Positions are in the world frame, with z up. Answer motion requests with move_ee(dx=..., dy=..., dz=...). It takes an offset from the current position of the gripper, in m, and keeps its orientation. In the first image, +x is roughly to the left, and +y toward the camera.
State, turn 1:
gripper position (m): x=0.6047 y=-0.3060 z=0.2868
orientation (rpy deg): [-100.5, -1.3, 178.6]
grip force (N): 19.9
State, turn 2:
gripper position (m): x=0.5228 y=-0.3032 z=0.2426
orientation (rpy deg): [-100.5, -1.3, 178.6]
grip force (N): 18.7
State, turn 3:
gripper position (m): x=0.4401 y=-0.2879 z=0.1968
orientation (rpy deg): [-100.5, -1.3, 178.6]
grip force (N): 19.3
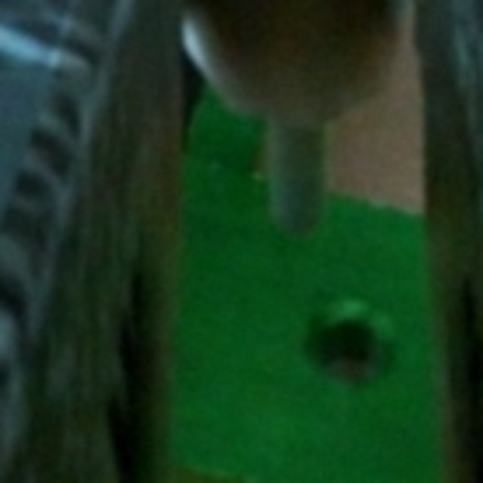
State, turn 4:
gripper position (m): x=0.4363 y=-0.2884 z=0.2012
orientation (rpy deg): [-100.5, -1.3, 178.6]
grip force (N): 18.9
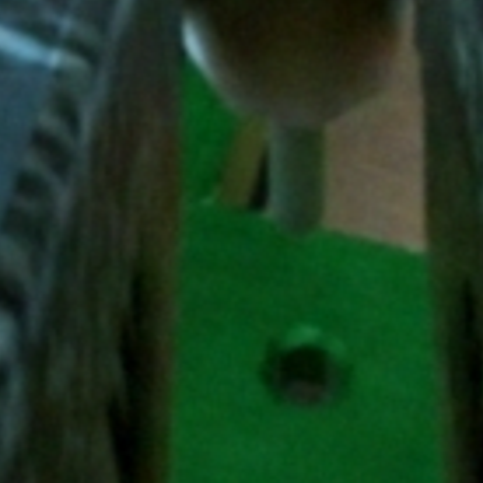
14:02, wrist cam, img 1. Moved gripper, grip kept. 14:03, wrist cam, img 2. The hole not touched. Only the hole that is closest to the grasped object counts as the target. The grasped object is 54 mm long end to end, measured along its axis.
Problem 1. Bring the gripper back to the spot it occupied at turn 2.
move_ee(dx=0.0865, dy=-0.0148, dz=0.0414)

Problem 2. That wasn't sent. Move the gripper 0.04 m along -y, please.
move_ee(dx=0.0000, dy=-0.0400, dz=0.0000)
